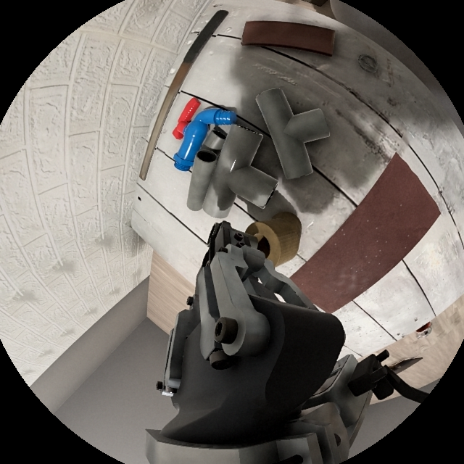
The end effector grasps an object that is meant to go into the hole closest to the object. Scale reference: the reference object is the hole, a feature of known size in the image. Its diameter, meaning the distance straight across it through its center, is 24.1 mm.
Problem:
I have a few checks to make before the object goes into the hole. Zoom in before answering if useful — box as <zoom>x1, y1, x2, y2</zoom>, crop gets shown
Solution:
<zoom>180, 210, 280, 310</zoom>
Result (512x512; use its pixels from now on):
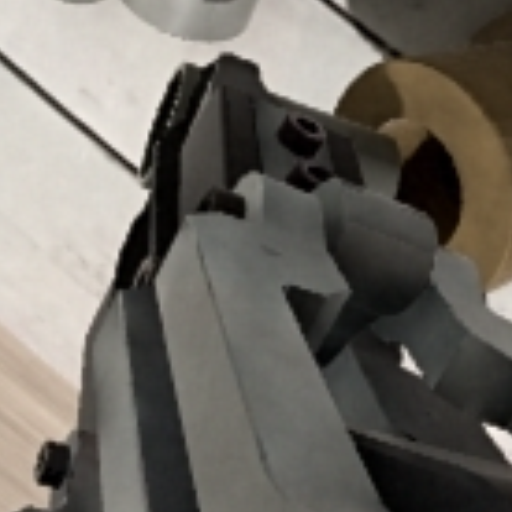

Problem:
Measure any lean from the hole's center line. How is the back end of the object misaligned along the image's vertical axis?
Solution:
Tilted up

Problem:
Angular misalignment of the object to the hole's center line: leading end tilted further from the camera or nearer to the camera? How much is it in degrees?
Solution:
17° nearer

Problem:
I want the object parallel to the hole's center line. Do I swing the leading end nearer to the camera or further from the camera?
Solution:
further

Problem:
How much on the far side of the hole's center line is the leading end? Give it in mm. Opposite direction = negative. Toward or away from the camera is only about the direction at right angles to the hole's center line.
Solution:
2.6

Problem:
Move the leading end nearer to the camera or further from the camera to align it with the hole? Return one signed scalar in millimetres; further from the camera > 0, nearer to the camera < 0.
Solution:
-2.6
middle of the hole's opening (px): (409, 188)
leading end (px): (370, 195)
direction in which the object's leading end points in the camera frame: [0.92, 0.33, 0.23]
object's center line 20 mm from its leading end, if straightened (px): (280, 222)
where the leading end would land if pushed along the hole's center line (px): (398, 187)
